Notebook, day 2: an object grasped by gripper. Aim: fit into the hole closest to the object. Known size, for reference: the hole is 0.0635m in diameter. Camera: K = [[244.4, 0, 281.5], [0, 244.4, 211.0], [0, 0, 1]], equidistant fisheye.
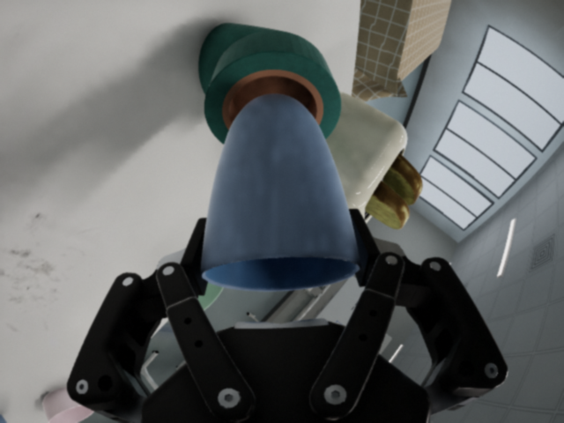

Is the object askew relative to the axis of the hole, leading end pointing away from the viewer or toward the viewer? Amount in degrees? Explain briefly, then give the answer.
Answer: Leading end at (273, 119)
50 mm back along its center line: (276, 176)
If it were straight, that would be at (276, 173)
The difference has a component of 2.9 px away from the viewer
At about 1.09 px/mm, that's 2.9 / 1.09 = 2.7 mm
Its back end leans asin(2.7 / 50) = 3° that way, so its leading end points toward the viewer
Final answer: 3 deg toward
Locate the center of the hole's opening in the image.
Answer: (273, 114)
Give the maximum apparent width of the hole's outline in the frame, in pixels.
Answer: 88
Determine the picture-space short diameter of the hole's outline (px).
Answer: 69
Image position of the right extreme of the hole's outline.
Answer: (316, 113)
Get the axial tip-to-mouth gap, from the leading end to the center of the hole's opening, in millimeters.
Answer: 5.4
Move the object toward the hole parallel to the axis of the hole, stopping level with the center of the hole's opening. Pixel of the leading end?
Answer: (273, 115)
